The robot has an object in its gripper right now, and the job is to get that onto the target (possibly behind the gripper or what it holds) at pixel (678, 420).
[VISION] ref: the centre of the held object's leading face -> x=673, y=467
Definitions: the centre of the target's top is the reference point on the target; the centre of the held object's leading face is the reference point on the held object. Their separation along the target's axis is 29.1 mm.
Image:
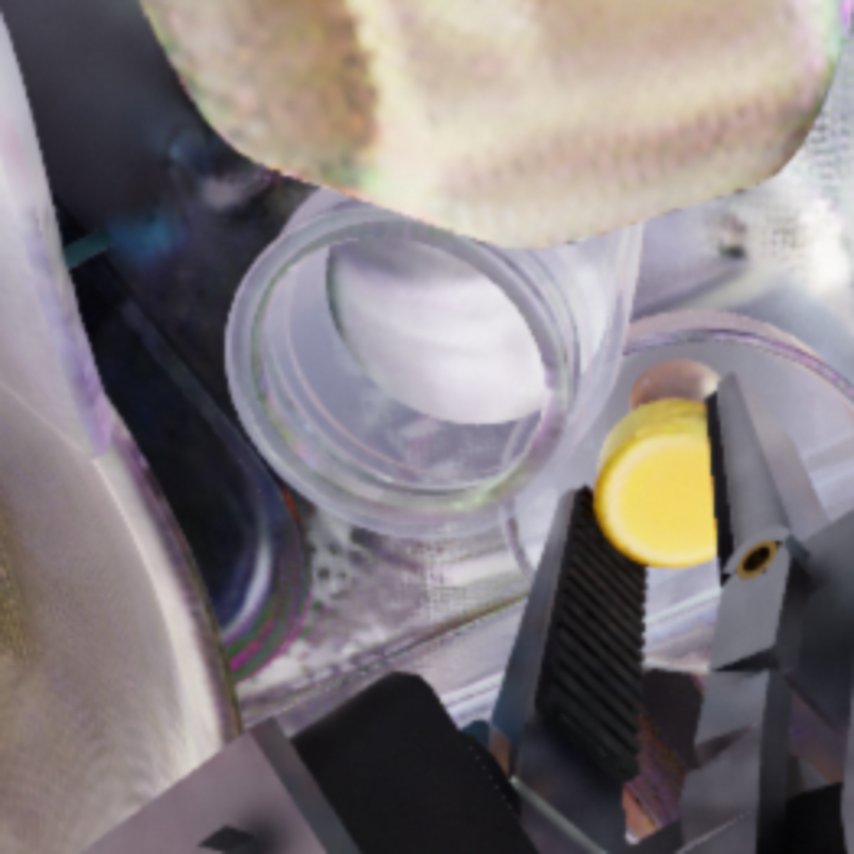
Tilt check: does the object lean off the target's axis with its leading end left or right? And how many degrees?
4° left
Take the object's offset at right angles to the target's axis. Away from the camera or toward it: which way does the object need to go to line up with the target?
away
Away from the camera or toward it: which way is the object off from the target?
toward
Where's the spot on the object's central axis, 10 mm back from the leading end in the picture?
x=675, y=492
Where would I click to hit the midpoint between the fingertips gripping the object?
x=675, y=476
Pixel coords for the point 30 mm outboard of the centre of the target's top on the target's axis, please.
x=673, y=485
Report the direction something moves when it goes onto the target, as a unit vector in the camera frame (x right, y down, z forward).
[0.05, -0.44, 0.90]
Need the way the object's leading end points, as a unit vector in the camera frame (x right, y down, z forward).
[-0.03, -0.42, 0.91]
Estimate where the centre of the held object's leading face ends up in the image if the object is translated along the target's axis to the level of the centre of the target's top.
x=678, y=406
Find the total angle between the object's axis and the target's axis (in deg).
4
